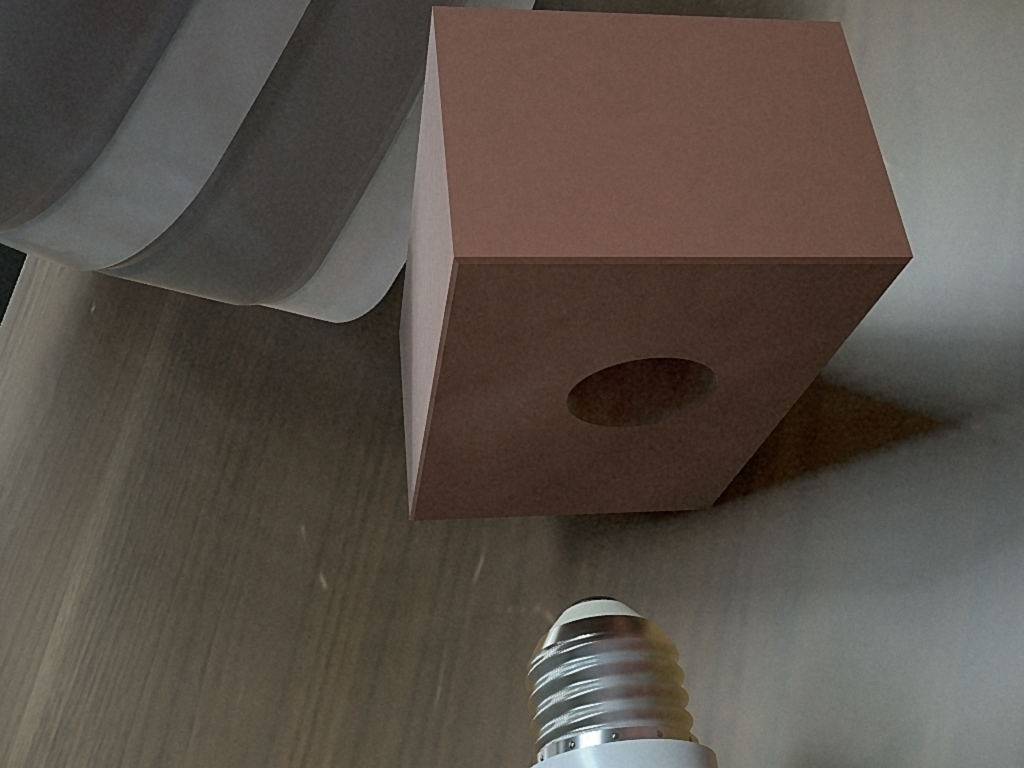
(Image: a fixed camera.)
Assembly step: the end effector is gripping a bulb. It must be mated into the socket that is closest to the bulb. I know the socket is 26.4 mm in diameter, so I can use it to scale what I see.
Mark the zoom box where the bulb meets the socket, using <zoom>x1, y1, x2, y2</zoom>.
<zoom>250, 148, 870, 768</zoom>
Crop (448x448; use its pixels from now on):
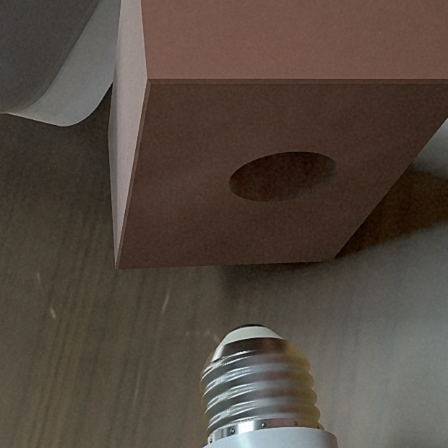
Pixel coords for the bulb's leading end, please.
(247, 328)
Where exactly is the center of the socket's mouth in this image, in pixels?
(283, 178)
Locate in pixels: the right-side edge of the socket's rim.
(338, 170)
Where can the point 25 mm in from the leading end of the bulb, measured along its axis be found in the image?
(264, 437)
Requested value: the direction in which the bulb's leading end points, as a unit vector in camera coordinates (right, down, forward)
[-0.10, -0.81, 0.58]
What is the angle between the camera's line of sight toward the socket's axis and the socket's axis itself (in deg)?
64.4°
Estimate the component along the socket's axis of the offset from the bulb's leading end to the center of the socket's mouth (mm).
33.6 mm
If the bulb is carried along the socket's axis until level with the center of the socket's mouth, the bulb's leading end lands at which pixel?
(230, 197)
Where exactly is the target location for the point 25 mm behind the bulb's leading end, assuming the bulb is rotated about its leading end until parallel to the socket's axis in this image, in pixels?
(262, 441)
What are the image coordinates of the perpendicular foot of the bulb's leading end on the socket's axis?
(305, 312)
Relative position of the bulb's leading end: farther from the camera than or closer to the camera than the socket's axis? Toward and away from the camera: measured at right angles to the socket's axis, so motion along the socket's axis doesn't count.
Farther
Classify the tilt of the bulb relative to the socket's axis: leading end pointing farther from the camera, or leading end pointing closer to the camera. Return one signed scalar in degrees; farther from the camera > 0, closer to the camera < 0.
8.1
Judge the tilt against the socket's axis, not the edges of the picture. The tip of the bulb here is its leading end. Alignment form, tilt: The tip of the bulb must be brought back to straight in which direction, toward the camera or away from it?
The tip must be brought back 8.1° toward the camera.
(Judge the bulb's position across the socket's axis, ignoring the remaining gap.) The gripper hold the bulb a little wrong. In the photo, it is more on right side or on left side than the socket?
Left side
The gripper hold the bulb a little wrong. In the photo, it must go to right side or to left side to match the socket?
Right side
